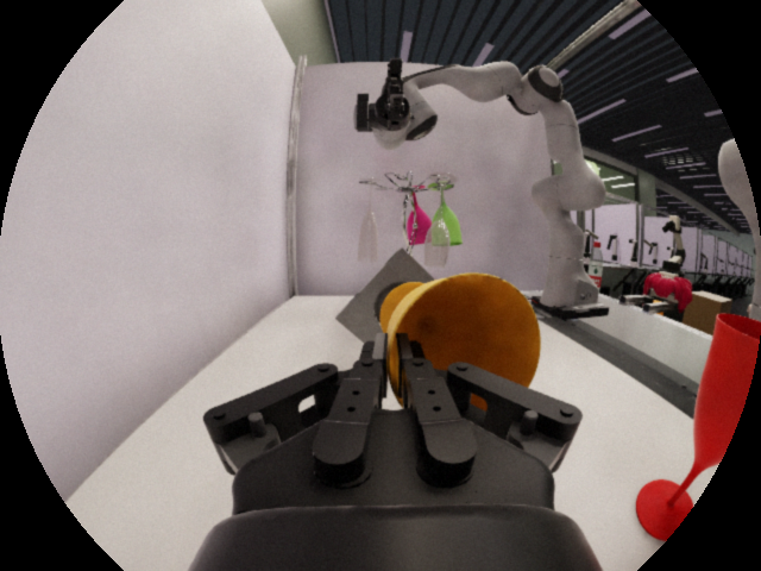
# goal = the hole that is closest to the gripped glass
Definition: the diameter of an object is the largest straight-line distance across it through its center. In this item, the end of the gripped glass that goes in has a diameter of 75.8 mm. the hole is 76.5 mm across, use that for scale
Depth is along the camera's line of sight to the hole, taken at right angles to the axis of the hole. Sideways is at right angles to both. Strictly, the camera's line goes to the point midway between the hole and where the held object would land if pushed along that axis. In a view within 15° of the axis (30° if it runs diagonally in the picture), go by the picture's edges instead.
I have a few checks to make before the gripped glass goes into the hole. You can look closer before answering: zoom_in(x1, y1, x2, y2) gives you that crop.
zoom_in(240, 230, 540, 530)
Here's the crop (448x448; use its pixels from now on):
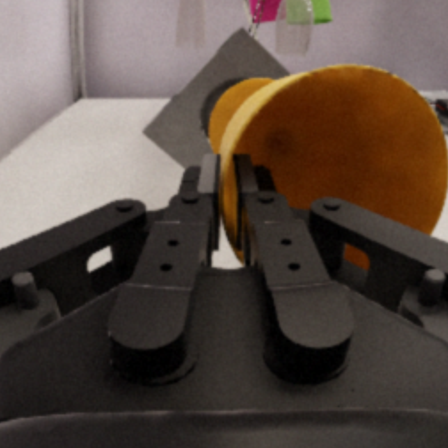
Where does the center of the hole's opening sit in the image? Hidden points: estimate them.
(240, 118)
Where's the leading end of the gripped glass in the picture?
(260, 129)
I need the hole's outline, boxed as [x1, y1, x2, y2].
[200, 78, 280, 155]
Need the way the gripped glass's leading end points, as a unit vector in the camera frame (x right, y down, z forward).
[-0.05, -0.01, 1.00]
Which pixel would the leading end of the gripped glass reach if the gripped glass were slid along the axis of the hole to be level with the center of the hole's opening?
(246, 103)
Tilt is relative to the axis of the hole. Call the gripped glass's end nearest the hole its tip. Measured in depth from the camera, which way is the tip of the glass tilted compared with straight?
Away from the camera
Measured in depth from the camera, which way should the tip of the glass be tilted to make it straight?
Toward the camera
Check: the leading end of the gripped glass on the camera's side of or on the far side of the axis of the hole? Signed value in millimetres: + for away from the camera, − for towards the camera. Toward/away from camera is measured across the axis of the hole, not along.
-10.9
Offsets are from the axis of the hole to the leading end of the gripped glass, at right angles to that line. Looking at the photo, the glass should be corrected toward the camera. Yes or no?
No
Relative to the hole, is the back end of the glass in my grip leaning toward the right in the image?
Yes
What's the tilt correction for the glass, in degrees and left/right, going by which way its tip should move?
5° right
